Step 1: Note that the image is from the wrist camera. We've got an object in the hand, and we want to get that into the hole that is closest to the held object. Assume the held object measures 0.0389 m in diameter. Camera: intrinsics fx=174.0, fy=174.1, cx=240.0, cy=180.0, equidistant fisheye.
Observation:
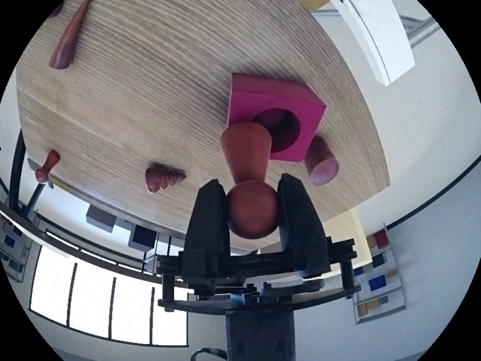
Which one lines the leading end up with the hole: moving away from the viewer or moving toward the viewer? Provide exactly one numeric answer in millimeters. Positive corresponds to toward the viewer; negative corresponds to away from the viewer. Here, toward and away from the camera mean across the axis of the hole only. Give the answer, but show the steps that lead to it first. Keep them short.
Leading end at [245, 142], hole at [274, 132]
Gap along the axis ≈ 2.5 mm
Pushed straight in, it lands at [245, 140]
Its miss has a component of 2.9 px away from the viewer
Scale that way ≈ 1.06 px/mm
Offset = 2.9 / 1.06 = 2.7 mm
Answer: 2.7
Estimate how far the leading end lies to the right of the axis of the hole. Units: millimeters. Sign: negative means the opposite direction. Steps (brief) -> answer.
Leading end at [245, 142], hole at [274, 132]
Gap along the axis ≈ 2.5 mm
Pushed straight in, it lands at [245, 140]
Its miss has a component of 30.2 px to the left
Scale that way ≈ 1.33 px/mm
Offset = 30.2 / 1.33 = 22.7 mm
Answer: -22.7
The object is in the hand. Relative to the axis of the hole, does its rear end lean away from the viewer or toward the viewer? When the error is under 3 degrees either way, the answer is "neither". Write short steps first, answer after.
Leading end at [245, 142]
50 mm back along its center line: [250, 199]
If it were straight, that would be at [250, 198]
The difference has a component of 0.9 px away from the viewer
At about 1.0 px/mm, that's 0.9 / 1.0 = 0.9 mm
Its rear end leans asin(0.9 / 50) = 1° that way, so its leading end points toward the viewer
Answer: neither
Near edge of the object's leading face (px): [239, 121]
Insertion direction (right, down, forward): [-0.03, -0.77, 0.64]
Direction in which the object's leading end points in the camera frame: [-0.04, -0.78, 0.63]
